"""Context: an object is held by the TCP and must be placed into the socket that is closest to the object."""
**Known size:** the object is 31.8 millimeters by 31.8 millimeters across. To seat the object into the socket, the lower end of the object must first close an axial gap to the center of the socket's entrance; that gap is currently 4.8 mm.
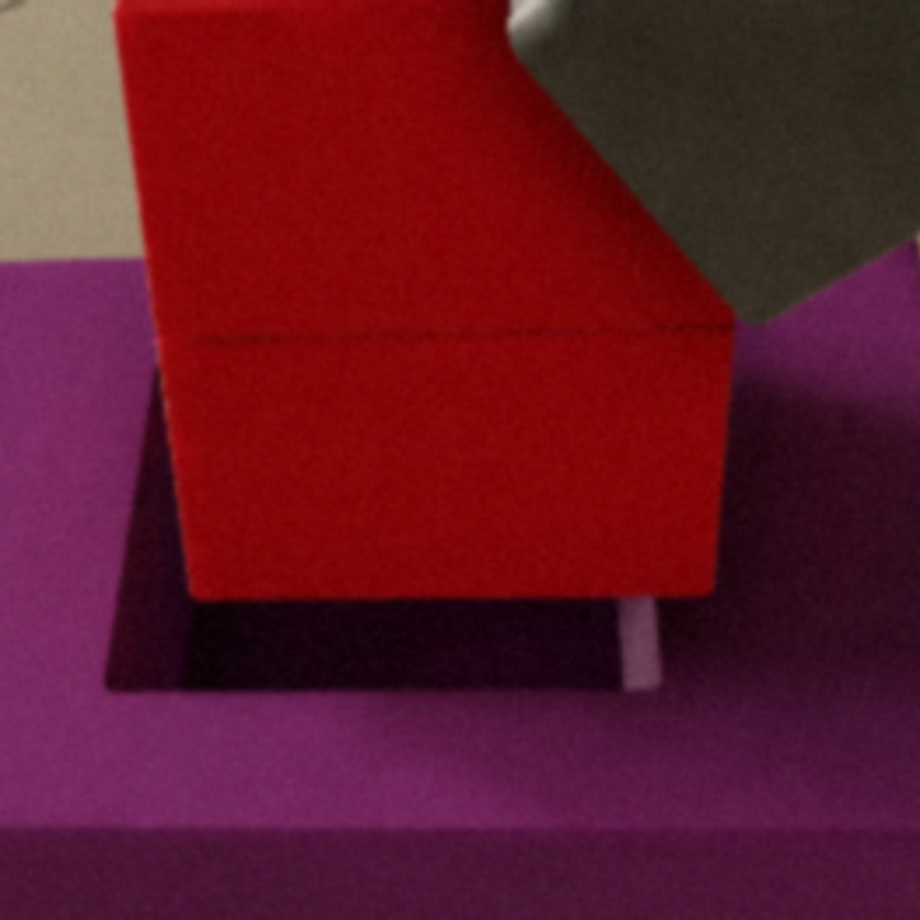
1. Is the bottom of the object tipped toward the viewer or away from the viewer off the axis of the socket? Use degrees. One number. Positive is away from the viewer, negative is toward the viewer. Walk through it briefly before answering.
Bottom at (451, 444)
30 mm back along its center line: (440, 19)
If it were straight, that would be at (441, 42)
The difference has a component of 24.5 px away from the viewer
At about 9.27 px/mm, that's 24.5 / 9.27 = 2.6 mm
Its upper end leans asin(2.6 / 30) = 5° that way, so its bottom points toward the viewer
Final answer: -5

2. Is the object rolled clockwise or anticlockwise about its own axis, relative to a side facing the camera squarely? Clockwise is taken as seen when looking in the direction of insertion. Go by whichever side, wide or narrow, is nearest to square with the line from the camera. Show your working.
Across its bottom, its midline runs from (215, 448) to (694, 440)
Square to the camera, that would run from (214, 452) to (693, 436)
So it's rolled about 2° clockwise
Final answer: Clockwise

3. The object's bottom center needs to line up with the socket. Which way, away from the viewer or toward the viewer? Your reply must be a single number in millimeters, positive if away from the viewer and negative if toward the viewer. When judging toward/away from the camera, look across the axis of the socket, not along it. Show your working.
Bottom at (451, 444), socket at (384, 499)
Gap along the axis ≈ 4.8 mm
Pushed straight in, it lands at (452, 497)
Its miss has a component of 0.4 px toward the viewer
Scale that way ≈ 9.95 px/mm
Offset = 0.4 / 9.95 = 0.0 mm
Final answer: 0.0
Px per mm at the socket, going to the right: 14.6
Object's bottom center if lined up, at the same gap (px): (381, 447)
